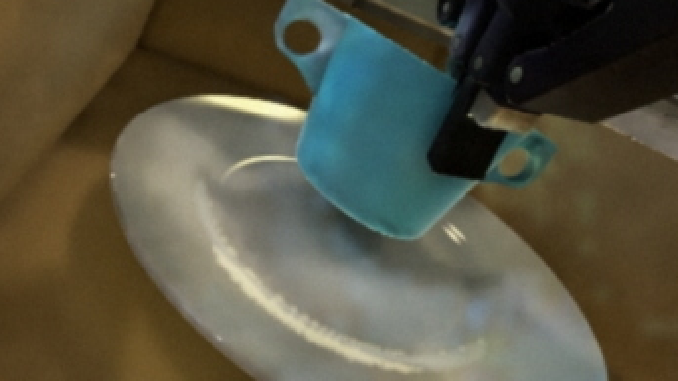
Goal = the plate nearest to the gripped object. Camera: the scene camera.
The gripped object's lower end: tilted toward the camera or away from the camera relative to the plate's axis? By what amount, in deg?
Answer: 5° toward
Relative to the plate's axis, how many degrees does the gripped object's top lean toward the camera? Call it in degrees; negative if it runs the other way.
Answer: -5
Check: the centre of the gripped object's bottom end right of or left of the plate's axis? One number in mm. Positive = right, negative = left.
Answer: -9
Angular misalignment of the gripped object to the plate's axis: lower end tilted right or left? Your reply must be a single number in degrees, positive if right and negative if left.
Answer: -7
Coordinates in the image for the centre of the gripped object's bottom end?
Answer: (357, 189)
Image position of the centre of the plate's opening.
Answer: (371, 208)
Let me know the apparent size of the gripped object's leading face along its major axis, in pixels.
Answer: 150
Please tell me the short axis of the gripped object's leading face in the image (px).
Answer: 47
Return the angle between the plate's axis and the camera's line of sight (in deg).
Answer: 67
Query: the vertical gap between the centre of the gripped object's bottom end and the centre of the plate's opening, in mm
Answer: 6
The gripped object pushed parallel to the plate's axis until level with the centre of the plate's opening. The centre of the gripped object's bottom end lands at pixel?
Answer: (352, 201)
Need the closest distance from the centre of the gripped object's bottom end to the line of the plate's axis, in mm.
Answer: 10
